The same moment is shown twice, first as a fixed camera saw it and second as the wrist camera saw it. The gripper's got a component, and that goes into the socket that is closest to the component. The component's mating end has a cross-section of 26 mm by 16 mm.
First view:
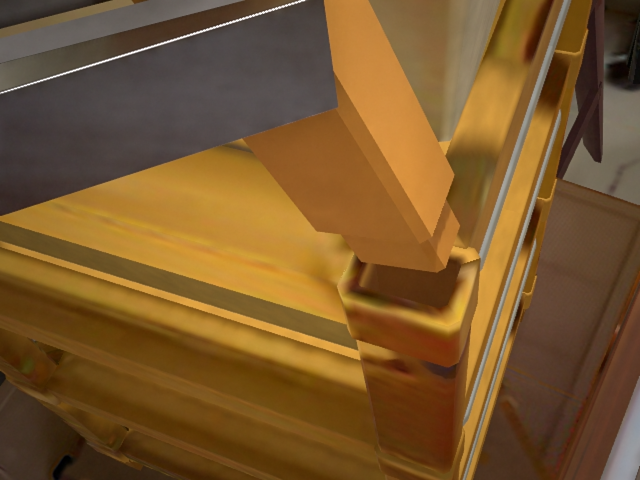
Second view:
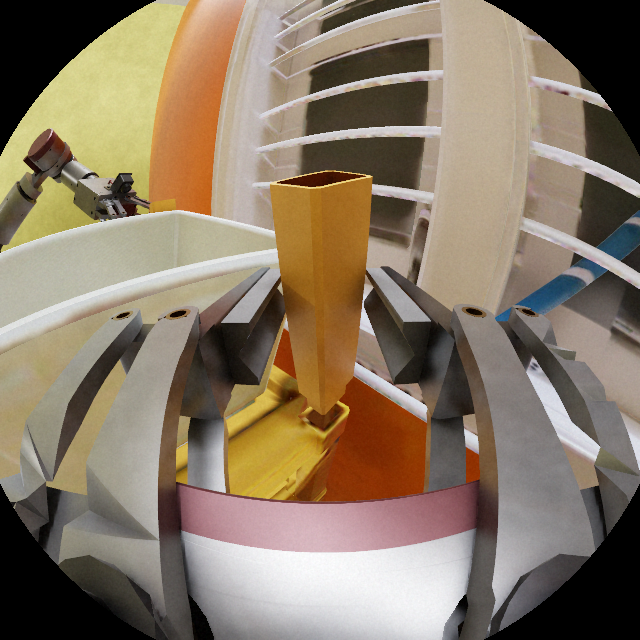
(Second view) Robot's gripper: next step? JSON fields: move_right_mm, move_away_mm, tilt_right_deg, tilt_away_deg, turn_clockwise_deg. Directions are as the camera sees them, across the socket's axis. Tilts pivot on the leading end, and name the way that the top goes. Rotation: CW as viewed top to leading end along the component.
{"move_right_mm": 0.0, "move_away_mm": -0.4, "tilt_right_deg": 5, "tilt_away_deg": 17, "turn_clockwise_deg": -1}

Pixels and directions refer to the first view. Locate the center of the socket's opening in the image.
[408, 272]

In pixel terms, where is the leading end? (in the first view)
[407, 241]

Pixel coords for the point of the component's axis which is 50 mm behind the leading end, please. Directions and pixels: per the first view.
[330, 121]

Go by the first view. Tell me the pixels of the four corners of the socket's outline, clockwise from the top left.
[373, 236], [463, 259], [446, 310], [353, 284]

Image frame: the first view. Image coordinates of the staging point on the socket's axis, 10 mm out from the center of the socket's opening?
[407, 253]

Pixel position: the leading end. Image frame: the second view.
[326, 397]

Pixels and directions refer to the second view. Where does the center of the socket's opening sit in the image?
[324, 412]

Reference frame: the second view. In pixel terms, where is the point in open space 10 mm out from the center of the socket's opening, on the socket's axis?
[325, 403]

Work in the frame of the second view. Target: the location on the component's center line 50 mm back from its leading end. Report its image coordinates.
[326, 352]

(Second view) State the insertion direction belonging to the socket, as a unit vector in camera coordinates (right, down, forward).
[-0.10, 0.89, 0.45]

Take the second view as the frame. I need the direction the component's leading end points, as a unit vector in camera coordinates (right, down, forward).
[0.02, 0.74, 0.67]

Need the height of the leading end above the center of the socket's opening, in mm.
16.3 mm

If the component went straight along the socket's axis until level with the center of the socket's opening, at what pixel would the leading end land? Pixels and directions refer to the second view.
[324, 412]

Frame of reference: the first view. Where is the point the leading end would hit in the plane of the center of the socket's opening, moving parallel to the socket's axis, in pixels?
[410, 271]
